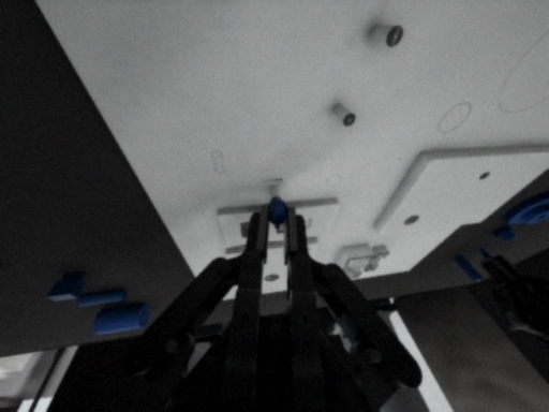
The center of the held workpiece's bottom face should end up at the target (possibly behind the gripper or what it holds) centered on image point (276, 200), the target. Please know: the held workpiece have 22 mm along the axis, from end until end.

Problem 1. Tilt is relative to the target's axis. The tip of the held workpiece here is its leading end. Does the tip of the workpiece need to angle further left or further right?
Further left
